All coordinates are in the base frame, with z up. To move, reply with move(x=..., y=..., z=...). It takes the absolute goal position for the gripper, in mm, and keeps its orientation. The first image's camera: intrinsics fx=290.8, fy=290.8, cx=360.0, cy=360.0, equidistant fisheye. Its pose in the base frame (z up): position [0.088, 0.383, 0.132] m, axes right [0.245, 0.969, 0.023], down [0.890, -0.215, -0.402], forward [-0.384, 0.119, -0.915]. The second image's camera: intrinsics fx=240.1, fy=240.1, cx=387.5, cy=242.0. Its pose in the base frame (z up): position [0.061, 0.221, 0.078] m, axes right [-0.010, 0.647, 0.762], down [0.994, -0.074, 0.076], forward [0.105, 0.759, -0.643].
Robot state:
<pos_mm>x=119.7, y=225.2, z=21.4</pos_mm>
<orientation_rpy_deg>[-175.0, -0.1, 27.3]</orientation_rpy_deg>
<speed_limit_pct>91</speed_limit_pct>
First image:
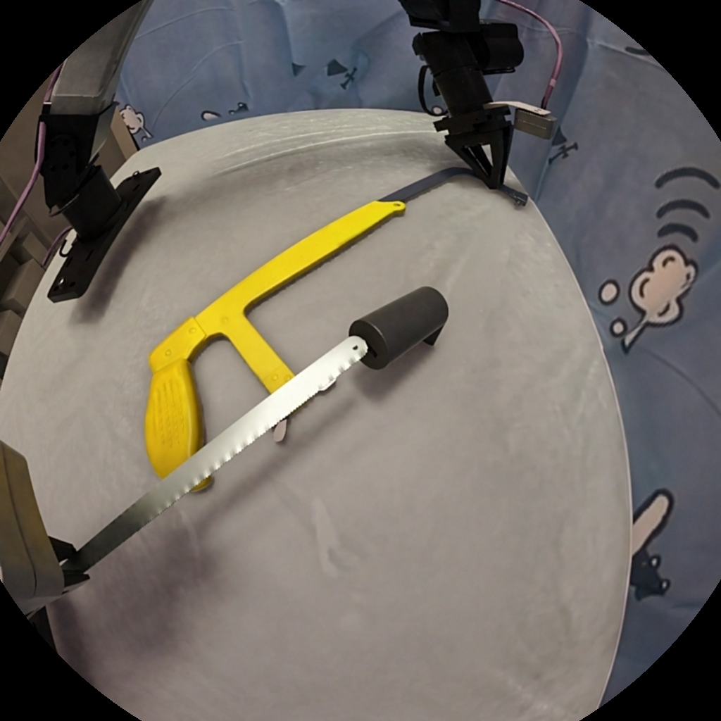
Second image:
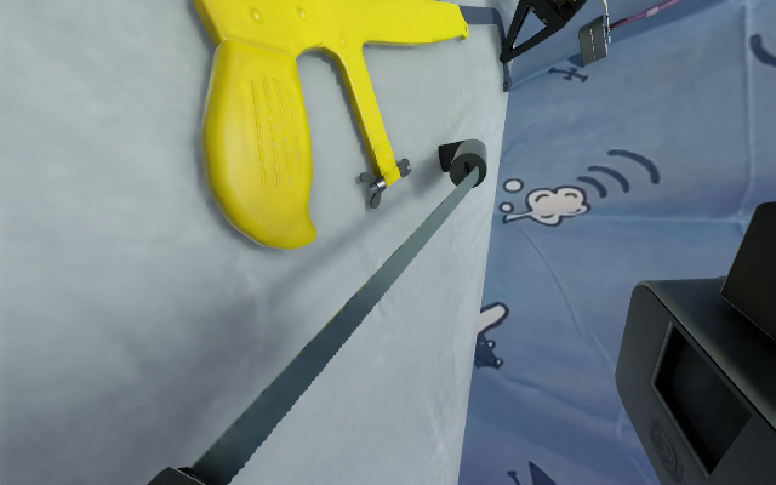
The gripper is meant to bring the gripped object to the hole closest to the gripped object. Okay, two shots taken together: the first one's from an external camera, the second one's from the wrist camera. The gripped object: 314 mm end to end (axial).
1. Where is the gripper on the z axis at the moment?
21.4
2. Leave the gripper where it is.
move(x=119.7, y=225.2, z=21.4)
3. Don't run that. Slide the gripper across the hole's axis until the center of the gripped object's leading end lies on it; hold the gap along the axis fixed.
move(x=120.5, y=222.9, z=13.7)
